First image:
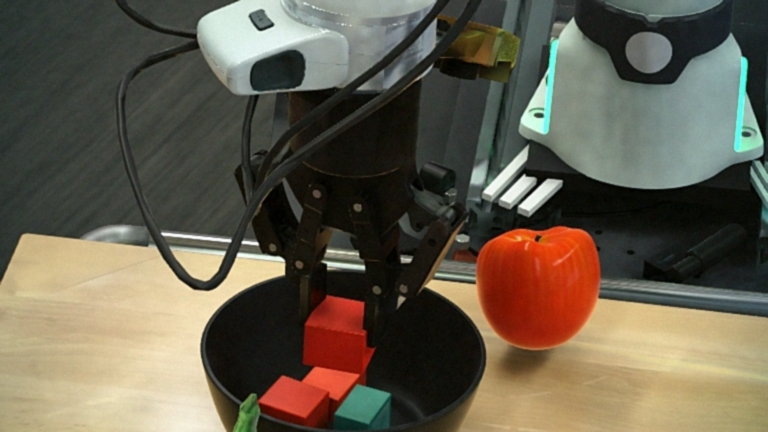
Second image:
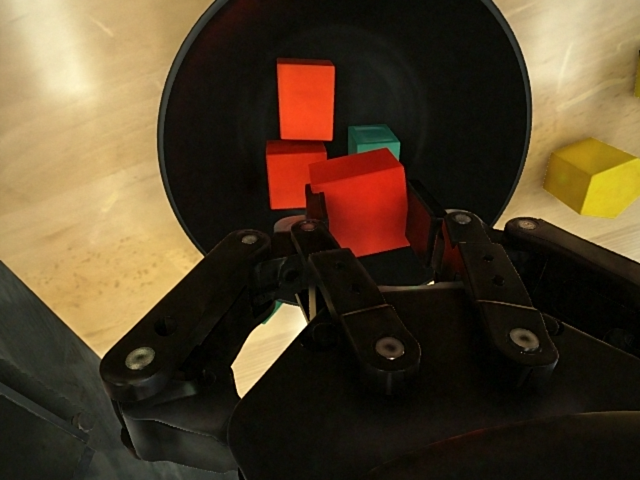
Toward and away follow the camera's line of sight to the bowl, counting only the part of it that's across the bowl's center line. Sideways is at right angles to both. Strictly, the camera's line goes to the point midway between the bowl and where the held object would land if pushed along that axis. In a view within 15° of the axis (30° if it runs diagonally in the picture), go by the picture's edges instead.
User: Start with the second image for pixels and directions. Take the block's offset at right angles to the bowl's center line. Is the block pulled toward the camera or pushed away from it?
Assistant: pushed

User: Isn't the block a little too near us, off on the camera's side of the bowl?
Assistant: No

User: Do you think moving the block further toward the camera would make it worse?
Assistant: No

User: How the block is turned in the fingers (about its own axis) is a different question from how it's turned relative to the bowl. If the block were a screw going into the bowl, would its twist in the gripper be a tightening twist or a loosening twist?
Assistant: It would be a loosening twist of 12.2 degrees.

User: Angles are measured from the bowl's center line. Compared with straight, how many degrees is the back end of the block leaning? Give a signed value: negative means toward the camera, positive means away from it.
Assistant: -3.5°

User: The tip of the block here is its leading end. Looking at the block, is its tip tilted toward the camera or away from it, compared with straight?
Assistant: away

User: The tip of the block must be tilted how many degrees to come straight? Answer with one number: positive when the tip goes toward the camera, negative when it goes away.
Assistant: +3.5°
